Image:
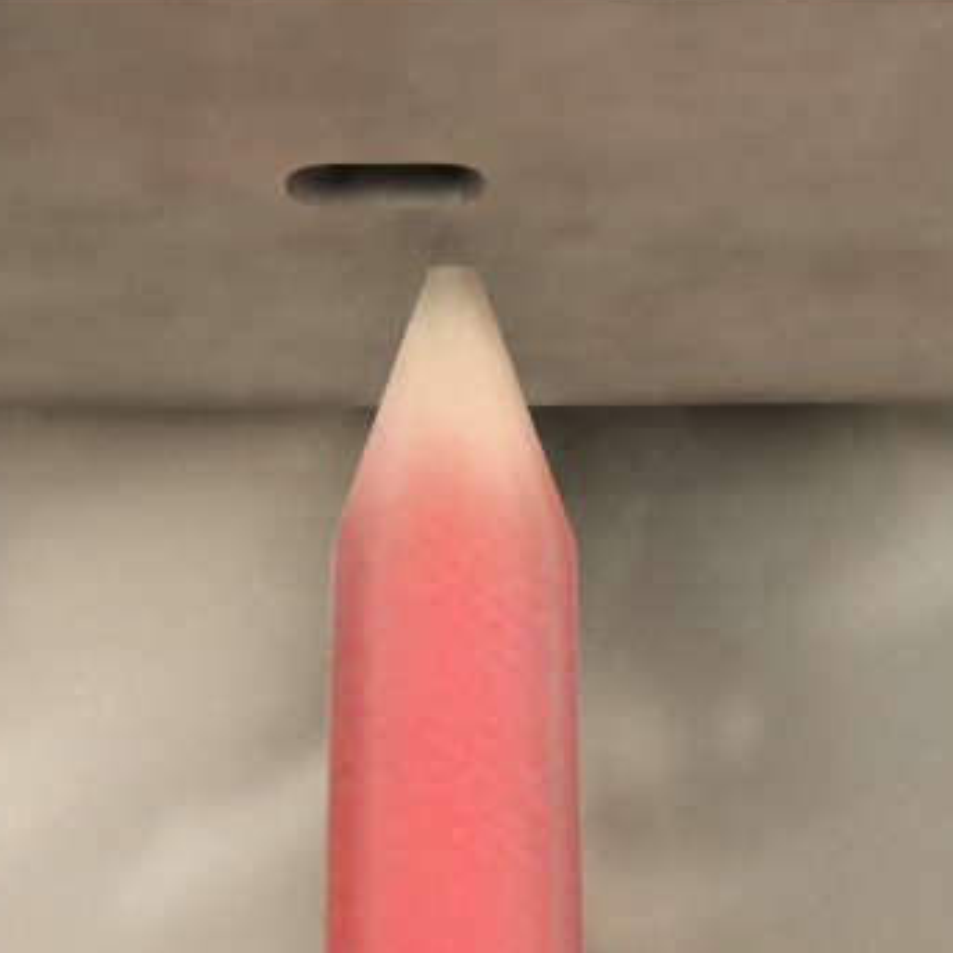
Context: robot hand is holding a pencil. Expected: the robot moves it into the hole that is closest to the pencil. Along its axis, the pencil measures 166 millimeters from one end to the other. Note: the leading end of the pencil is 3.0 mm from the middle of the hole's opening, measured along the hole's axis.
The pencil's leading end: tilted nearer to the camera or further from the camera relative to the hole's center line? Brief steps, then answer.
If it were straight, the pencil would be seen about 69° from end-on
It's seen about 76° from end-on
Its tail end leans 76 - 69 = 7° further from the camera, so its leading end points nearer to the camera
So: Nearer
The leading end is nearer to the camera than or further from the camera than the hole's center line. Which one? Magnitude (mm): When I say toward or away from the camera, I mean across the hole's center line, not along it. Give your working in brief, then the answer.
Leading end at (453, 269), hole at (385, 186)
Gap along the axis ≈ 3.0 mm
Pushed straight in, it lands at (452, 218)
Its miss has a component of 32.4 px further from the camera
Scale that way ≈ 7.01 px/mm
Offset = 32.4 / 7.01 = 4.6 mm
So: Further, 4.6 mm
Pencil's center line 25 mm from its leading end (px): (454, 748)
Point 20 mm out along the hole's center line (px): (385, 562)
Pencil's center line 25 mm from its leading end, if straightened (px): (461, 744)
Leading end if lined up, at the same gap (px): (385, 239)
